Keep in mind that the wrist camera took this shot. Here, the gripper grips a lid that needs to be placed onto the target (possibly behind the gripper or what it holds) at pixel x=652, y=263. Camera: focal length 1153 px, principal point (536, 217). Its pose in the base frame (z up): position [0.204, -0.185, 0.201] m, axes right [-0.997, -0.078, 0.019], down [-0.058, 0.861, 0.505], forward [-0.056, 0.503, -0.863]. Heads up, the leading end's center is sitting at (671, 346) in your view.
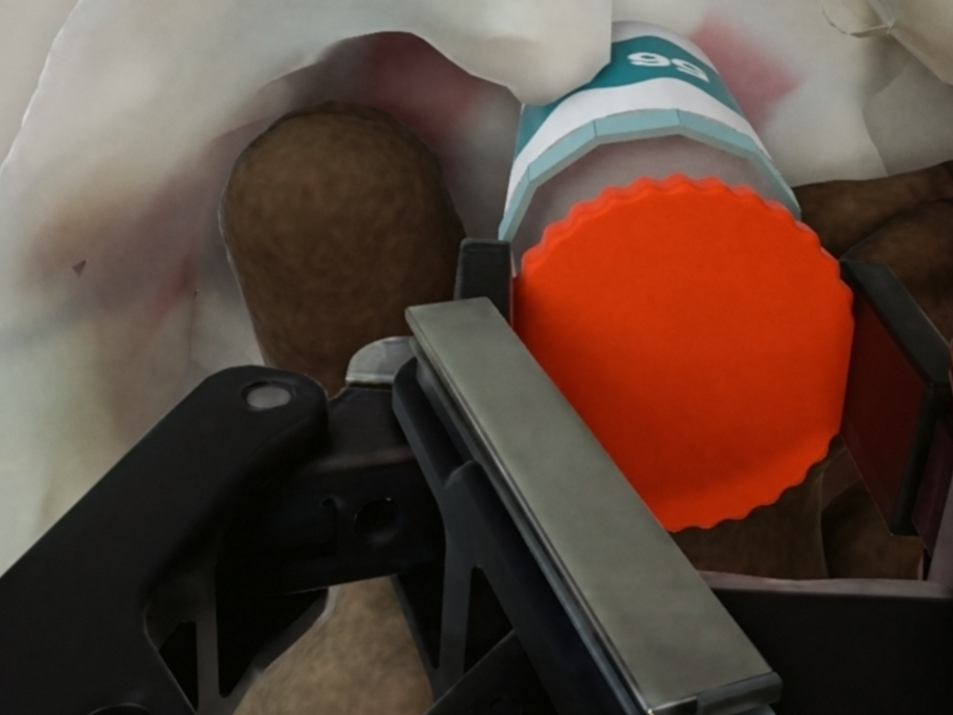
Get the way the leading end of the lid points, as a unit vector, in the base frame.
[0.00, 0.29, -0.96]

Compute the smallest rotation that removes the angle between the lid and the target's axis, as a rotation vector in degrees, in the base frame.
[-17, 0, 0]

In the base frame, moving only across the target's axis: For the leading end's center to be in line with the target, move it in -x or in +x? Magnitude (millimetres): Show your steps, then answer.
Move right ≈ -0.5 mm, along [-0.96, -0.29, 0.00]
Move away from the camera ≈ -8.6 mm, along [-0.29, 0.96, 0.00]
x: -0.5 × -0.96 + -8.6 × -0.29 = 3.0 mm
Final answer: +x, 3.0 mm

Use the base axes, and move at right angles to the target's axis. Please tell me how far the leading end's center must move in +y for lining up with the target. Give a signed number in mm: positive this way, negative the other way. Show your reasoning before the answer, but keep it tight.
Move right ≈ -0.5 mm, along [-0.96, -0.29, 0.00]
Move away from the camera ≈ -8.6 mm, along [-0.29, 0.96, 0.00]
y: -0.5 × -0.29 + -8.6 × 0.96 = -8.1 mm
Final answer: -8.1

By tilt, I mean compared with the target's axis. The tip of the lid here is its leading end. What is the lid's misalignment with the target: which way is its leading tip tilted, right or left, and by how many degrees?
Left, 5 degrees

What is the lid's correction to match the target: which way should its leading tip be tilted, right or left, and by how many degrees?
Right, 5 degrees

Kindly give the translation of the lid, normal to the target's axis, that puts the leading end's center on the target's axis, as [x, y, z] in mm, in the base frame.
[2.9, -8.0, 0.0]

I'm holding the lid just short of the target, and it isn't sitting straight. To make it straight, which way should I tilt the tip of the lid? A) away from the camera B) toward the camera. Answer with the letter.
B

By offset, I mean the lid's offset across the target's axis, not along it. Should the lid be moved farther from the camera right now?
No

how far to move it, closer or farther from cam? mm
closer, 8.6 mm

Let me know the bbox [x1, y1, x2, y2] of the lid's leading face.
[495, 173, 847, 507]

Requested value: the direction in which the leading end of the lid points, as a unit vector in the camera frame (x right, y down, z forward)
[-0.04, -0.23, 0.97]

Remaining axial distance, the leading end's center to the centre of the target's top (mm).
9.6 mm

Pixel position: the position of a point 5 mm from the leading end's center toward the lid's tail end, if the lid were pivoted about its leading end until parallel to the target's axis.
(676, 367)

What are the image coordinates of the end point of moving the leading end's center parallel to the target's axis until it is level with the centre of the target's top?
(664, 308)

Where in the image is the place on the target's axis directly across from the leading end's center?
(659, 299)

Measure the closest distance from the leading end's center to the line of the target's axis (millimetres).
8.6 mm
